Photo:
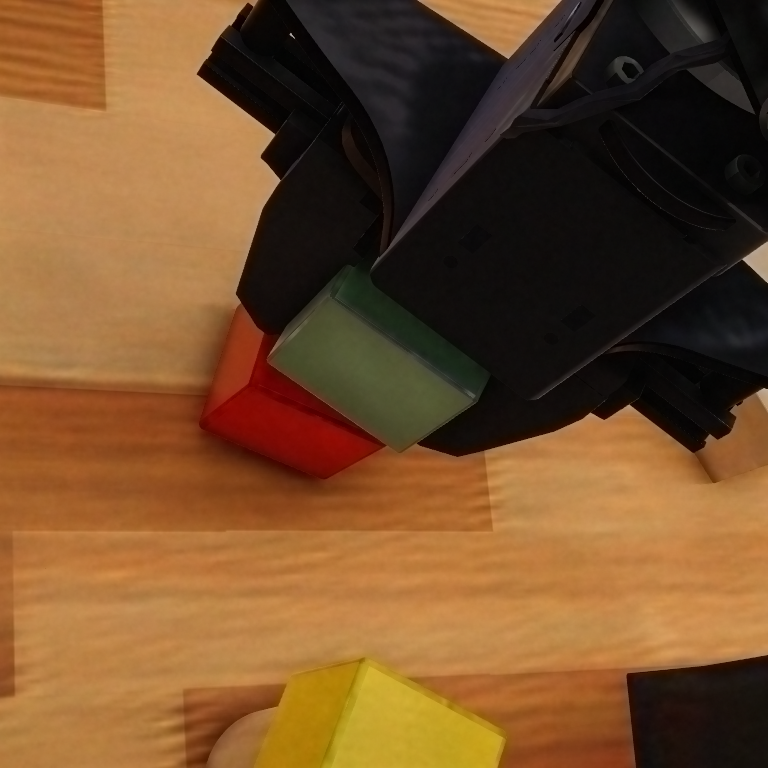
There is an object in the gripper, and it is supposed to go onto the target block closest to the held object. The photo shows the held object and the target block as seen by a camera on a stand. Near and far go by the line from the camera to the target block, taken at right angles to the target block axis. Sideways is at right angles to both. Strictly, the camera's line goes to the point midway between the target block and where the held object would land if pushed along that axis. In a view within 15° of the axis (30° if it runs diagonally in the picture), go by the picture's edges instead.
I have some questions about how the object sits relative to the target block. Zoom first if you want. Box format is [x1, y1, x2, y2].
[110, 130, 520, 540]
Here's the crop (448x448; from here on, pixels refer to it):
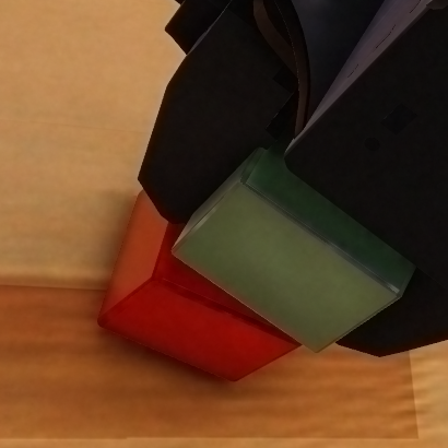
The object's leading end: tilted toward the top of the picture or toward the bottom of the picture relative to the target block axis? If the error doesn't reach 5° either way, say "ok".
ok
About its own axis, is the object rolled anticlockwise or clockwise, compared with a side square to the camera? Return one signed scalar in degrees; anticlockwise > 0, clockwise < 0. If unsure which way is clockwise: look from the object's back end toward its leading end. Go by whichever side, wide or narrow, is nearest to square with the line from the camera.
+16.3
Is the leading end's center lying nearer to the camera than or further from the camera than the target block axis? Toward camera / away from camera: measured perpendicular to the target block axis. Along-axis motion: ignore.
Nearer
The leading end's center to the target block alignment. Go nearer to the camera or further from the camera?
Further
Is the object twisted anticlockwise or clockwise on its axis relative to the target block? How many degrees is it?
13.6° clockwise
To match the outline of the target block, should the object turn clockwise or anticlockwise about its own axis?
Anticlockwise
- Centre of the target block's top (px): (251, 240)
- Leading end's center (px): (281, 237)
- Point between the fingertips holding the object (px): (277, 234)
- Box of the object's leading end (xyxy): [167, 122, 386, 356]
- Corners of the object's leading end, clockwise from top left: (247, 122), (386, 223), (317, 356), (167, 252)
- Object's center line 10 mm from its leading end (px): (307, 214)
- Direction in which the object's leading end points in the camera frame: [-0.43, 0.34, 0.84]
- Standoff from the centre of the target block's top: 1.94 cm
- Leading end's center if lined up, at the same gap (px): (301, 204)
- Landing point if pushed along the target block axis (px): (232, 271)
